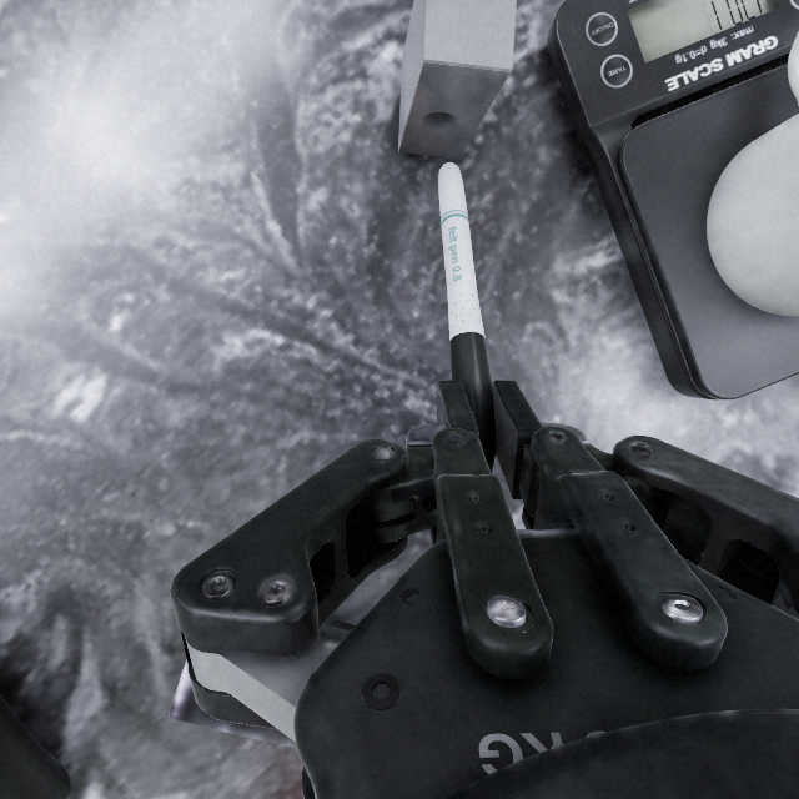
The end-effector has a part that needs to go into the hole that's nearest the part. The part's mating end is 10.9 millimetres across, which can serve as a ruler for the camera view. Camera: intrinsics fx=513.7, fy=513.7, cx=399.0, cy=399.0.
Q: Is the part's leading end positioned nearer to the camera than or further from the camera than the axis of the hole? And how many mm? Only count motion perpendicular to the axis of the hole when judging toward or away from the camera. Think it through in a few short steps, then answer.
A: Leading end at x=448, y=167, hole at x=439, y=120
Gap along the axis ≈ 14.8 mm
Pushed straight in, it lands at x=450, y=131
Its miss has a component of 10.1 px further from the camera
Scale that way ≈ 1.1 px/mm
Offset = 10.1 / 1.1 = 9.2 mm
Answer: Further, 9.2 mm
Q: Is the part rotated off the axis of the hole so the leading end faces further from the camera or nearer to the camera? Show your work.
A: If it were straight, the part would be seen about 70° from end-on
It's seen about 40° from end-on
Its back end leans 70 - 40 = 30° nearer to the camera, so its leading end points further from the camera
Answer: Further
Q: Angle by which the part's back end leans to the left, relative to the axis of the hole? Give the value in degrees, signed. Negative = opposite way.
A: -6
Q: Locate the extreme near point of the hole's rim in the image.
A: x=440, y=112
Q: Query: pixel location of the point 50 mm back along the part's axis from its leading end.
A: x=459, y=259
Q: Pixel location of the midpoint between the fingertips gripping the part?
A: x=474, y=406
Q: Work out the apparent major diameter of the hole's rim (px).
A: 36 px
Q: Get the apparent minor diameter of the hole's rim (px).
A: 17 px
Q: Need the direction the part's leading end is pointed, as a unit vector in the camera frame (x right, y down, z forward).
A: [-0.04, -0.90, 0.43]
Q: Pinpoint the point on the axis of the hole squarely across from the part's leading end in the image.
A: x=437, y=158
